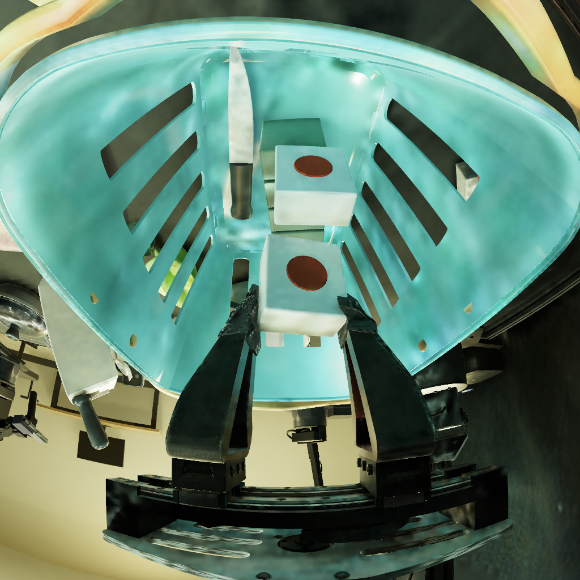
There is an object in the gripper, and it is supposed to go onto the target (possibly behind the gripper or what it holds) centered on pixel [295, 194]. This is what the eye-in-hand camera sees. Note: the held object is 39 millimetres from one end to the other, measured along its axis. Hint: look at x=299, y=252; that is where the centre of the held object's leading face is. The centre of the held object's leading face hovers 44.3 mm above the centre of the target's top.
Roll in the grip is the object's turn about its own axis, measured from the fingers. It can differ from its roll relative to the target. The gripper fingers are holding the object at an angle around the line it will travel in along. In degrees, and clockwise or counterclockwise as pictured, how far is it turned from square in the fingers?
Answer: 18 degrees, clockwise
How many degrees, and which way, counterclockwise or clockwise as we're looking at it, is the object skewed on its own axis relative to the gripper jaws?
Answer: 18 degrees clockwise
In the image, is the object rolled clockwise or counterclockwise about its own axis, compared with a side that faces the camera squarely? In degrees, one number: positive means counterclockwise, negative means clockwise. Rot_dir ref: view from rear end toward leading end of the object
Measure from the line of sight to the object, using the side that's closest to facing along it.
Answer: -17
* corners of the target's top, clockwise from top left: x=263, y=183, x=327, y=179, x=326, y=205, x=267, y=208
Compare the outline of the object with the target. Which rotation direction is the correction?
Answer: Counterclockwise
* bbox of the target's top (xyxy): [263, 179, 327, 208]
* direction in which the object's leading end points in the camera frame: [-0.02, -0.84, 0.54]
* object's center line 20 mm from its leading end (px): x=300, y=286
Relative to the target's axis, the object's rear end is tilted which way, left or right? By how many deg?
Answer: 0 degrees
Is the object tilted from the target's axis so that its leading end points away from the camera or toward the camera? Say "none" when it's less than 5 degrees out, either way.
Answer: none
